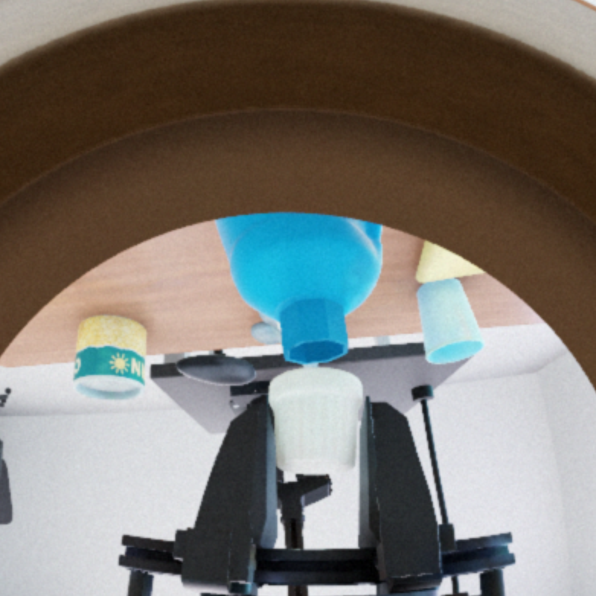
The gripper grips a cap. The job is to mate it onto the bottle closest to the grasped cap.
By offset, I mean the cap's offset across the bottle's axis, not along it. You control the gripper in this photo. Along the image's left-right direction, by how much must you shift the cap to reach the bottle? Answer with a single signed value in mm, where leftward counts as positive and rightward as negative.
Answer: -1.3 mm
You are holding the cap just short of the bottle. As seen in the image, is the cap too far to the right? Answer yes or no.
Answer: No
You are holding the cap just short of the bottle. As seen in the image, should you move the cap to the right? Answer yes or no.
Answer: Yes
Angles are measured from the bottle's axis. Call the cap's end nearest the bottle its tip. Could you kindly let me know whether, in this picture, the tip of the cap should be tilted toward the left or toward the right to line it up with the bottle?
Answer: The tip should be tilted toward the left.
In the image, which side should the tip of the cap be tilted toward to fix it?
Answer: Left
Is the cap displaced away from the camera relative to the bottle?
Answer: No
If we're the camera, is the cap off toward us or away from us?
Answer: toward us
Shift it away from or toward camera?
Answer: Away
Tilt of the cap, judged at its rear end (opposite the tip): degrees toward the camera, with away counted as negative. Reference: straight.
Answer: 6°
